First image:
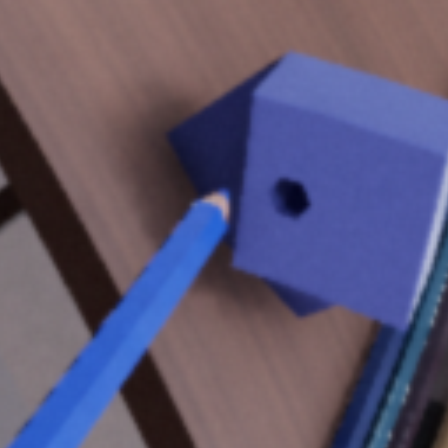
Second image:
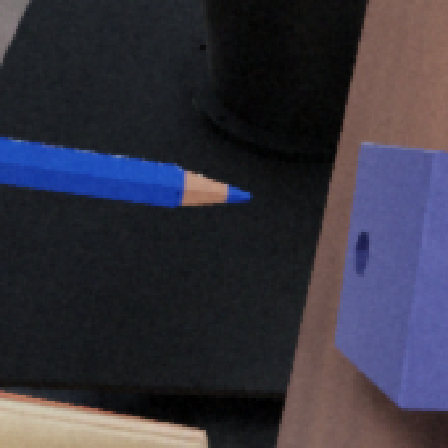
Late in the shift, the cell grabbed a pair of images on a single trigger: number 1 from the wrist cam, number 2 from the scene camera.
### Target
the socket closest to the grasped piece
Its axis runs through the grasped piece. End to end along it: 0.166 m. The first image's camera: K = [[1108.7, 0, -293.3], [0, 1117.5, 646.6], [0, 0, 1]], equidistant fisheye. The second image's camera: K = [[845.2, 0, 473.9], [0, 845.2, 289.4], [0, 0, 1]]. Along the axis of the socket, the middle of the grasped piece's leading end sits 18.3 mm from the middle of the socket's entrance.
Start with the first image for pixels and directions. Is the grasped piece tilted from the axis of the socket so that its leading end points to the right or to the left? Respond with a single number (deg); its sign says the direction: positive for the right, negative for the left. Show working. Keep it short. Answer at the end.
Leading end at [225, 193]
50 mm back along its center line: [127, 332]
If it were straight, that would be at [111, 334]
The difference has a component of 14.1 px to the right
At about 7.17 px/mm, that's 14.1 / 7.17 = 2.0 mm
Its back end leans asin(2.0 / 50) = 2° that way, so its leading end points to the left
=> -2
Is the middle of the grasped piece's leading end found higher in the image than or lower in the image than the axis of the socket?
Higher
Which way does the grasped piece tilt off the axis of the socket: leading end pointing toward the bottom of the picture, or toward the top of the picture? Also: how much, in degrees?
Down, 2°
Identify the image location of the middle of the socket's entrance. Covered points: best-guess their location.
[289, 198]
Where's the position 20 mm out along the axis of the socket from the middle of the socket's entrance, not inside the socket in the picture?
[258, 243]
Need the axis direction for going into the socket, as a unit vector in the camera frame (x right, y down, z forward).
[0.63, -0.66, 0.40]
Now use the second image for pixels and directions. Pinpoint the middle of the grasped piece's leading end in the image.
[249, 197]
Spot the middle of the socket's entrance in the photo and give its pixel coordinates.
[361, 253]
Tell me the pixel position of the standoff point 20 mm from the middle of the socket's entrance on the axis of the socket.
[242, 241]
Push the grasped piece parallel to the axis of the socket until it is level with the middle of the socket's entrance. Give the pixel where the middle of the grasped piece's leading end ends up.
[354, 210]
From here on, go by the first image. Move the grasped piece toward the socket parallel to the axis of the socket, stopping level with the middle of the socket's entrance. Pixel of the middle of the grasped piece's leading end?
[256, 154]
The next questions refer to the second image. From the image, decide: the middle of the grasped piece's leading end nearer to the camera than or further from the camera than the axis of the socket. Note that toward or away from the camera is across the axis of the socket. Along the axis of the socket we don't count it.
Further
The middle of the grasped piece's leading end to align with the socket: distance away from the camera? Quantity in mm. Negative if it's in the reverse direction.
-6.7
